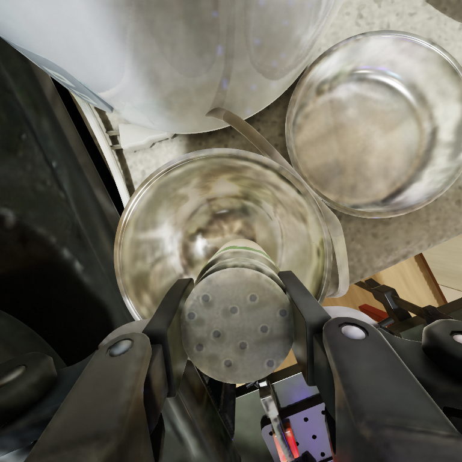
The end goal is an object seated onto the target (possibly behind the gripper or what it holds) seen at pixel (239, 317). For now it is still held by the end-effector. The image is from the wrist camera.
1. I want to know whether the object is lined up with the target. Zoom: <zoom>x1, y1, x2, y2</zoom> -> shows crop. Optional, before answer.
<zoom>140, 170, 380, 410</zoom>
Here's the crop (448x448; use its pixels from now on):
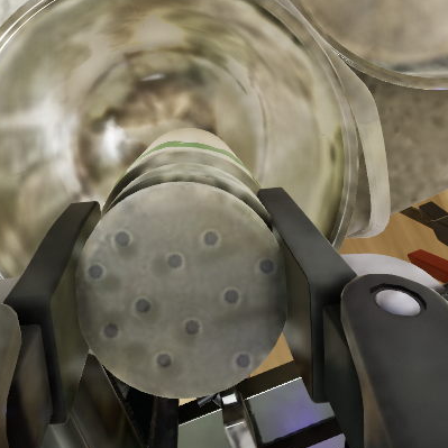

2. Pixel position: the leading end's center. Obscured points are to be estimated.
(181, 281)

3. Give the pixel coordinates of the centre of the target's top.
(185, 274)

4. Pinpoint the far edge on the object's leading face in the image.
(177, 380)

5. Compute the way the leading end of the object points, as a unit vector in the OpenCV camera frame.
[0.00, -0.03, 1.00]

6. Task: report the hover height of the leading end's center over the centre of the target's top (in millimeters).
2.7 mm

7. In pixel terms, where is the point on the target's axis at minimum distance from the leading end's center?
(185, 281)

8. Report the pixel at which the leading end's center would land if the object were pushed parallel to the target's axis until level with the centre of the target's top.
(181, 274)

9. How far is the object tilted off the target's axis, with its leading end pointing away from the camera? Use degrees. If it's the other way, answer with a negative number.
0

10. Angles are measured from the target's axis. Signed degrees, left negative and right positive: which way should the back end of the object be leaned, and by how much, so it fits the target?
-3°

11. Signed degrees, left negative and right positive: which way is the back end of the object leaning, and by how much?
+3°

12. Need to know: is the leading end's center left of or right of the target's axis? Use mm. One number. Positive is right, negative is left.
-0.9

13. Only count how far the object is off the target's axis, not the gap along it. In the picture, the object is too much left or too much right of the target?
Too much left

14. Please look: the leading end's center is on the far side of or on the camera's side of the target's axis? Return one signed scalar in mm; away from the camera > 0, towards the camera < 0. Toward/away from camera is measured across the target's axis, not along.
-0.1

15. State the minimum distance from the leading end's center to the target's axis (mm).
0.9 mm
